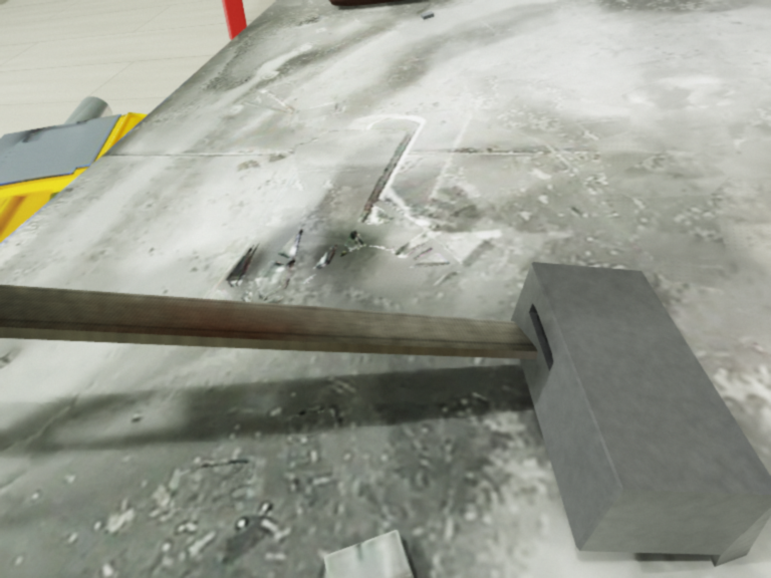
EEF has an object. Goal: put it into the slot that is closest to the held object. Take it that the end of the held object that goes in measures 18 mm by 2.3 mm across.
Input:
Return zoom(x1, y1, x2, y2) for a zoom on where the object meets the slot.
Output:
zoom(260, 230, 590, 560)
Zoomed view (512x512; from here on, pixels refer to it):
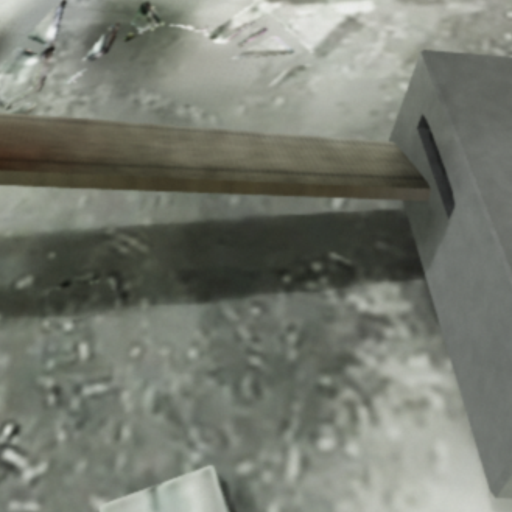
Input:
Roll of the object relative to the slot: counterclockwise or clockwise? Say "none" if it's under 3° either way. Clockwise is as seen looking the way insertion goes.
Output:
Counterclockwise
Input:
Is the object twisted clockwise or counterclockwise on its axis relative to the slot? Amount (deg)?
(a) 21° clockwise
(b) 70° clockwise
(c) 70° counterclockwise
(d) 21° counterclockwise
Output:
d
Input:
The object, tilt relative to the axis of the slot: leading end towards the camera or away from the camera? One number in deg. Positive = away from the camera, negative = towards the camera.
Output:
1
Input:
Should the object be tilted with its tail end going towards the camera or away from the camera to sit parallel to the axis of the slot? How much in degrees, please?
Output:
Away, 1°
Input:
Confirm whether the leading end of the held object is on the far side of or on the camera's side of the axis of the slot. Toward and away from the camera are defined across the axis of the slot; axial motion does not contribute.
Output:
Camera's side
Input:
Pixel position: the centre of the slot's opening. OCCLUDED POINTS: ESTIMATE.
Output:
(435, 162)
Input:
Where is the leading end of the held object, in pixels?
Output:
(409, 168)
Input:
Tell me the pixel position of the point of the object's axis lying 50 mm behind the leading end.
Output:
(59, 146)
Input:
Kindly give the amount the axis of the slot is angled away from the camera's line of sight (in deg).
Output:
68°
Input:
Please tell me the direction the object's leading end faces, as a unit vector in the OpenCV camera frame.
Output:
[0.99, 0.07, 0.12]
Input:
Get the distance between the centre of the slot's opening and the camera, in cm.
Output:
13.4 cm
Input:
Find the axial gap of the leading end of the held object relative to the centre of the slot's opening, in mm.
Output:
4.5 mm
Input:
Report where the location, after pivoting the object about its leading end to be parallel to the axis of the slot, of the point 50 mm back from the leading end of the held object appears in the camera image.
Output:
(60, 144)
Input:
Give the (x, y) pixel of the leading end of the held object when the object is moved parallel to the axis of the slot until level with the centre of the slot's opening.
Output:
(439, 170)
